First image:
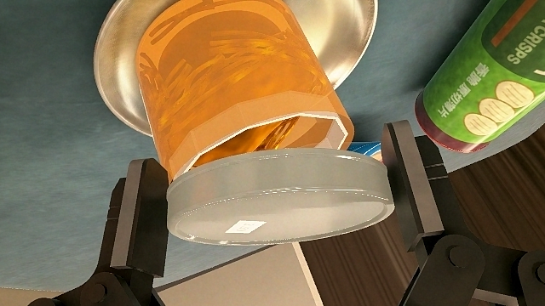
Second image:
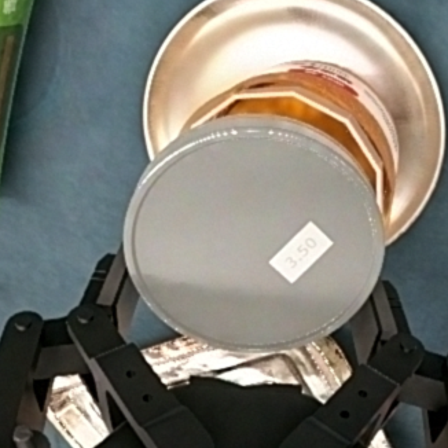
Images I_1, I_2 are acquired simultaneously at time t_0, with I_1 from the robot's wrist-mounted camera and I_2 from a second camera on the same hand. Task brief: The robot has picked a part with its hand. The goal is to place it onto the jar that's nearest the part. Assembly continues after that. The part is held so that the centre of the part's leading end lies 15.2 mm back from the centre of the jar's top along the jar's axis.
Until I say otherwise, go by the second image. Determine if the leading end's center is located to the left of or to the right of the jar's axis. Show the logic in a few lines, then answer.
Leading end at (254, 235), jar at (273, 198)
Gap along the axis ≈ 15.2 mm
Pushed straight on, it lands at (265, 217)
Its miss has a component of 7.9 px to the left
Scale that way ≈ 2.73 px/mm
Offset = 7.9 / 2.73 = 2.9 mm
Final answer: Left
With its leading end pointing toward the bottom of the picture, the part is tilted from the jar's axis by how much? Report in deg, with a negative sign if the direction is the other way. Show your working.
Leading end at (254, 235)
10 mm back along its center line: (253, 250)
If it were straight, that would be at (245, 249)
The difference has a component of 1.0 px toward the bottom of the picture
At about 2.74 px/mm, that's 1.0 / 2.74 = 0.4 mm
Its tail end leans asin(0.4 / 10) = 2° that way, so its leading end points toward the top of the picture
Final answer: -2
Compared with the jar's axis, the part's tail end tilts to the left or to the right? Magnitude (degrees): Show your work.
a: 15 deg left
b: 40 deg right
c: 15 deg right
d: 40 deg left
Leading end at (254, 235)
10 mm back along its center line: (253, 250)
If it were straight, that would be at (245, 249)
The difference has a component of 7.8 px to the right
At about 3.02 px/mm, that's 7.8 / 3.02 = 2.6 mm
Its tail end leans asin(2.6 / 10) = 15° that way, so its leading end points to the left
Final answer: c
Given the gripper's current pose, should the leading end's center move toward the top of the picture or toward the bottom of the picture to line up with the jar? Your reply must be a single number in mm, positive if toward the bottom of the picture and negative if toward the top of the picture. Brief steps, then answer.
Leading end at (254, 235), jar at (273, 198)
Gap along the axis ≈ 15.2 mm
Pushed straight on, it lands at (265, 217)
Its miss has a component of 19.9 px toward the bottom of the picture
Scale that way ≈ 2.55 px/mm
Offset = 19.9 / 2.55 = 7.8 mm
Final answer: -7.8
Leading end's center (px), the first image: (278, 192)
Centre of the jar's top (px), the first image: (265, 168)
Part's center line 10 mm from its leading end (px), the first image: (280, 217)
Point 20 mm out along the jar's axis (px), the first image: (281, 210)
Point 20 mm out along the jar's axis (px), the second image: (258, 221)
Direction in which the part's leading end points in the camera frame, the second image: [0.01, -0.56, 0.83]
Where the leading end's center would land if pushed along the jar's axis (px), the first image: (265, 159)
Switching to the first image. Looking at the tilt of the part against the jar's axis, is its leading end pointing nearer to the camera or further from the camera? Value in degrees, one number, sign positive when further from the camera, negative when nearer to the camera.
0
